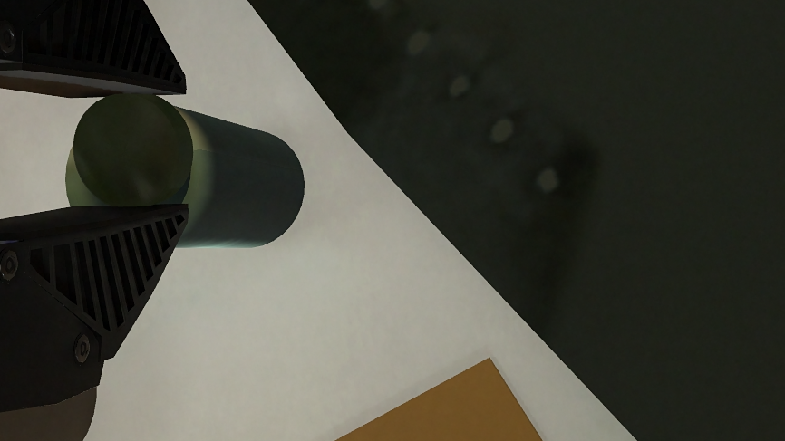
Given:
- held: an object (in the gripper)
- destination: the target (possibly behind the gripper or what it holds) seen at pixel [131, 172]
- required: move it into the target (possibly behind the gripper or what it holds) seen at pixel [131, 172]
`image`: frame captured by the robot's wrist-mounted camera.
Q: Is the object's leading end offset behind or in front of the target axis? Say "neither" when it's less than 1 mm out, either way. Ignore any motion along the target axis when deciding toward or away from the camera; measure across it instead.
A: In front

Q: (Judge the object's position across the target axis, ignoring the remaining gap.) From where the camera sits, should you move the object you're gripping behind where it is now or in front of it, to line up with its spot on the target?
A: Behind

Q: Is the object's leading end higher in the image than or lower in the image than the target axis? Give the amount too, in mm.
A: Higher, 5.9 mm

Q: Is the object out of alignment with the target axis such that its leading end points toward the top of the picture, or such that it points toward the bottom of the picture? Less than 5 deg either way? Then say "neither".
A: Up

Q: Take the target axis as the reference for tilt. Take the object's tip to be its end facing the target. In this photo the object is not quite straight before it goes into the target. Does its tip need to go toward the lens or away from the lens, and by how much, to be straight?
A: Toward the lens, 2°

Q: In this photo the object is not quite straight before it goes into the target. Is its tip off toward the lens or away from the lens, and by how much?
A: Away from the lens, 2°
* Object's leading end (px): (141,148)
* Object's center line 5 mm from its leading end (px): (129,151)
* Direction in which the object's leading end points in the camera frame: [0.19, -0.09, 0.98]
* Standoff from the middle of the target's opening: 19.6 mm
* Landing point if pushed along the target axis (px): (187,157)
